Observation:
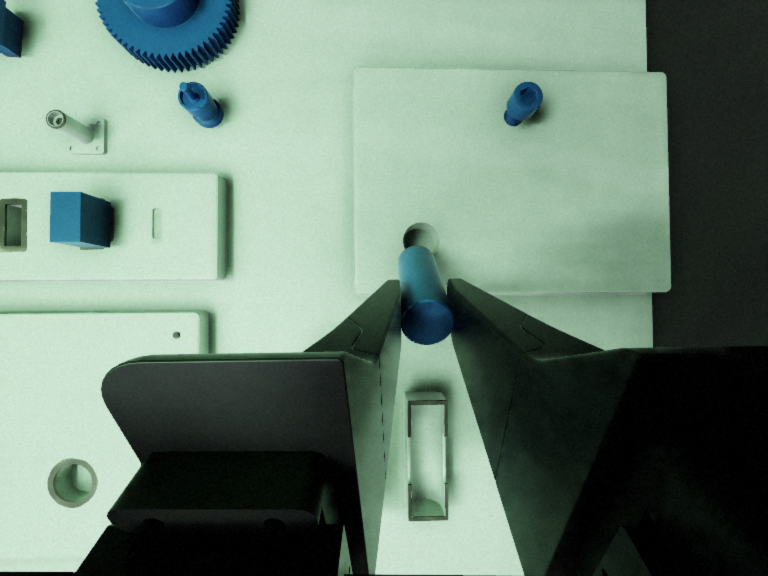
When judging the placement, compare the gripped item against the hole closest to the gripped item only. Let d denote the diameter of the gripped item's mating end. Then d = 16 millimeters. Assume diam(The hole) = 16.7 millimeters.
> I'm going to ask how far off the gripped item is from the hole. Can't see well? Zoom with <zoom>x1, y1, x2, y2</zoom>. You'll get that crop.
<zoom>350, 170, 560, 380</zoom>
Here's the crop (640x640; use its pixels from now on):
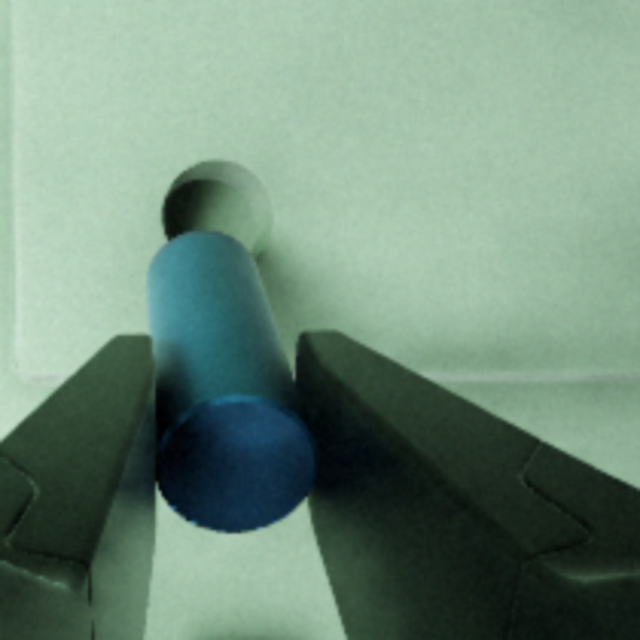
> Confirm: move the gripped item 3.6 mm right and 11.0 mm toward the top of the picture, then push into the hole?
Not yet. Swing the gripped item's back end 3 degrees right and 27 degrees toward the top of the picture, pivoting on its leading end. Then make that move, and guide it straight in.
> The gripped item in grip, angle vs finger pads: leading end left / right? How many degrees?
0 degrees
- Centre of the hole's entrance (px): [218, 215]
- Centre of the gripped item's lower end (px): [201, 282]
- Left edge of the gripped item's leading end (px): [145, 281]
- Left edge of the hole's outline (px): [162, 215]
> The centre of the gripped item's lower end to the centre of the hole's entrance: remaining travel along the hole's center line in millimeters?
Can't tell exactly from nearly end-on: probably 6 to 22 mm. A look from the side would help.
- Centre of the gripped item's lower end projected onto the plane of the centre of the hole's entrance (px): [194, 287]
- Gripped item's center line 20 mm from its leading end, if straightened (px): [223, 266]
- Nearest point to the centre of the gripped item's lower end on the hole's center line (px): [226, 206]
